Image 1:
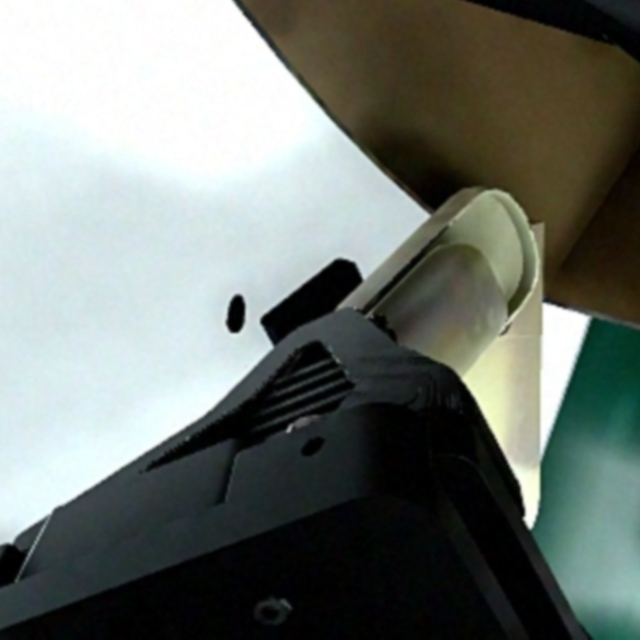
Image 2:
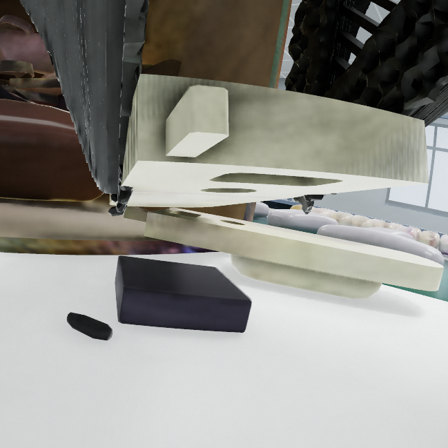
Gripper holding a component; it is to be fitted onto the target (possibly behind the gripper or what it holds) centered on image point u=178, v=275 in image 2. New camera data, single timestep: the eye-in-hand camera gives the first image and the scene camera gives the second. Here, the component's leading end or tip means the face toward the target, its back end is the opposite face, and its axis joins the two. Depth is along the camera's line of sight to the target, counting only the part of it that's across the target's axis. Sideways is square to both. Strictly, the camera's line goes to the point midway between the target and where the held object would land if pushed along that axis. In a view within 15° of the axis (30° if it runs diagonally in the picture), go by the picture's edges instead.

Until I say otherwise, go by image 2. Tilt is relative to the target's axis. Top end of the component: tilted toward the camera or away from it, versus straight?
Away

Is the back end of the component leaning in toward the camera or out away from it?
away

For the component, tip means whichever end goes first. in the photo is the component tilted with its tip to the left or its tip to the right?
right

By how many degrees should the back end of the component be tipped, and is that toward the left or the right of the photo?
9°, toward the right.

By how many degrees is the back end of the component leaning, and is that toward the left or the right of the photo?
9°, toward the left.

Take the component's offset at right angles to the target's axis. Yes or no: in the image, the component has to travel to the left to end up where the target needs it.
Yes
